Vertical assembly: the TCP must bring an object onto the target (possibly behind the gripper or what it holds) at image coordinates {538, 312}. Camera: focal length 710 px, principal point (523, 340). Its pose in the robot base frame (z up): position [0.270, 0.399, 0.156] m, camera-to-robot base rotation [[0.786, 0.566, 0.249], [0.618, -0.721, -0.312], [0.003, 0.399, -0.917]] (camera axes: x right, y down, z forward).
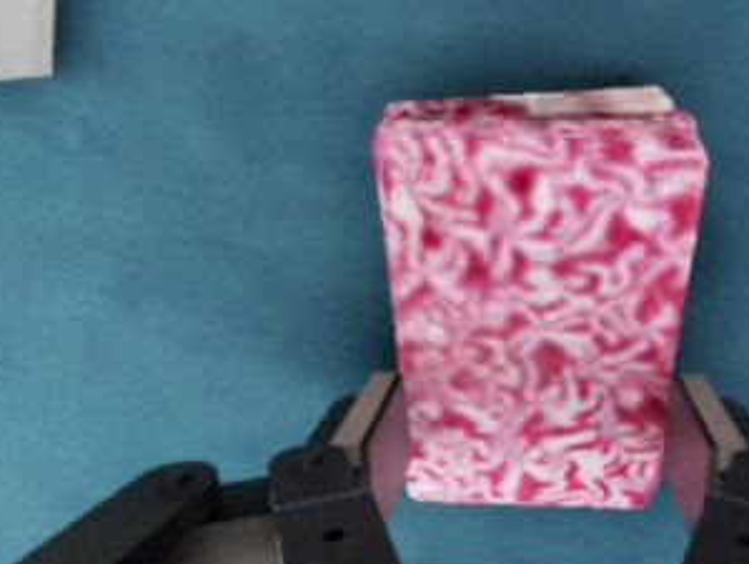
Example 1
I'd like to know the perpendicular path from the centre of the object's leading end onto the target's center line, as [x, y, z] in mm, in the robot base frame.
[-0.1, 0.5, 0.0]
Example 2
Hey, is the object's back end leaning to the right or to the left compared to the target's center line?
left
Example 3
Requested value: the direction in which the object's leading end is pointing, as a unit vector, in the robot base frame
[-0.08, 0.13, -0.99]
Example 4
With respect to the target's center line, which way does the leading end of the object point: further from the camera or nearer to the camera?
nearer
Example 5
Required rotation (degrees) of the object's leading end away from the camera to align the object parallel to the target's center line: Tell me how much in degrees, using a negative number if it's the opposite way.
9
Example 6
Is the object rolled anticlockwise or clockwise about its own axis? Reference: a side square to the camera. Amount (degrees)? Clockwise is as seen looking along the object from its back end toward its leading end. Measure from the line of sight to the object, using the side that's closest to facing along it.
1° anticlockwise
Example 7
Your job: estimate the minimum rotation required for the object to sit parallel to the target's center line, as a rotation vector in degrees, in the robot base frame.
[-8, -5, 0]
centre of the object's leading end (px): (537, 328)
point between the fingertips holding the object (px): (537, 420)
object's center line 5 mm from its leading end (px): (538, 340)
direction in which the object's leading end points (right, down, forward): [0.01, -0.53, 0.85]
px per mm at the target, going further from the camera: 4.2
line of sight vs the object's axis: 31°
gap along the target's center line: 7.8 mm
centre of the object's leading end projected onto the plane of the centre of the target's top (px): (537, 314)
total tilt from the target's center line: 9°
